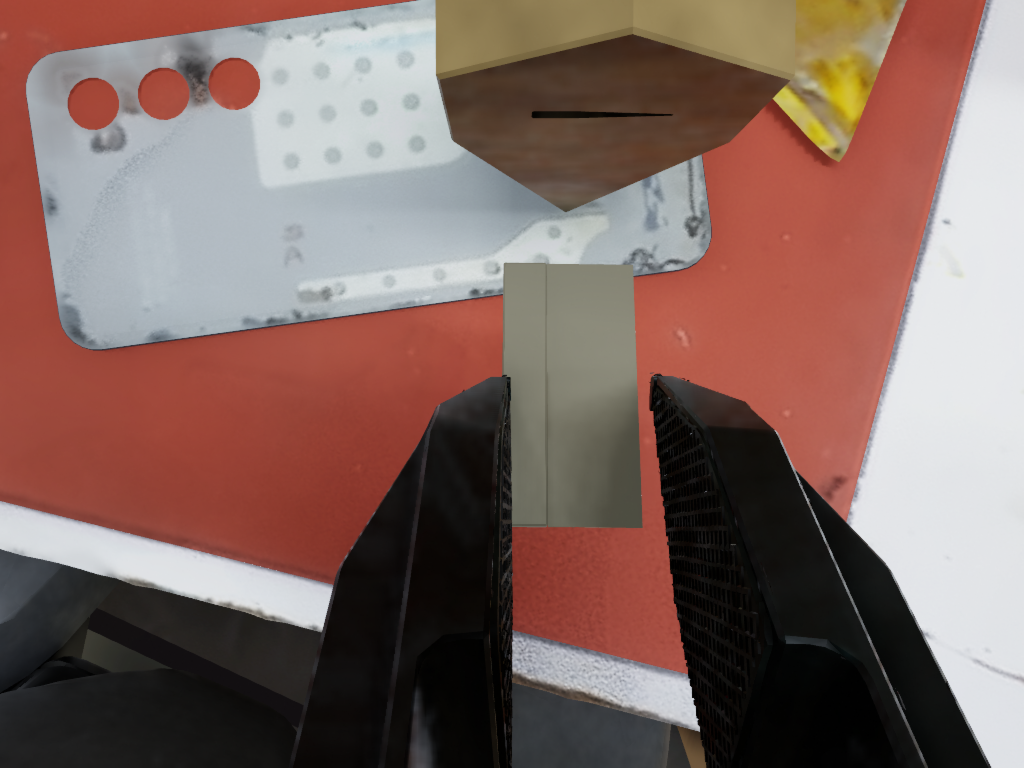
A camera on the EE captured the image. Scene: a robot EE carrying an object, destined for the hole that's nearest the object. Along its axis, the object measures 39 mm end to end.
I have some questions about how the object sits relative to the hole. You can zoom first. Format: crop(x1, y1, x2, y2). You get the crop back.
crop(270, 30, 870, 630)
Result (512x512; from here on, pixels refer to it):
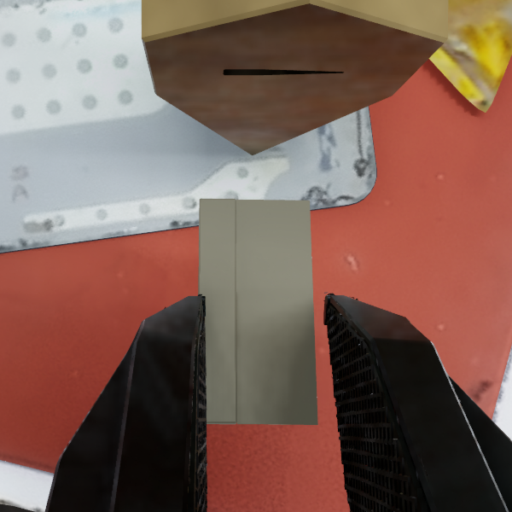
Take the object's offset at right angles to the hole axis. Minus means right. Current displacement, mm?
5.1 mm
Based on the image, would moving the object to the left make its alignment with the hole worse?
Yes
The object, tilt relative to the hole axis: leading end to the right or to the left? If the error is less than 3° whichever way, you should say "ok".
ok
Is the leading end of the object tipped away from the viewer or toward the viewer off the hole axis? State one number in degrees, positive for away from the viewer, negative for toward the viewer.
16
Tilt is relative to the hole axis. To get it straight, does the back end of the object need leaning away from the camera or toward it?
Away from the camera
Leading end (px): x=254, y=199
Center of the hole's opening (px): x=283, y=72
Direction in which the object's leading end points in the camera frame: [0.01, -0.97, 0.26]
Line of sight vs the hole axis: 71°
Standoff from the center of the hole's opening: 22.2 mm
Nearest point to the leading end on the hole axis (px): x=283, y=199
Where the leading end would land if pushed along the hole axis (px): x=254, y=73
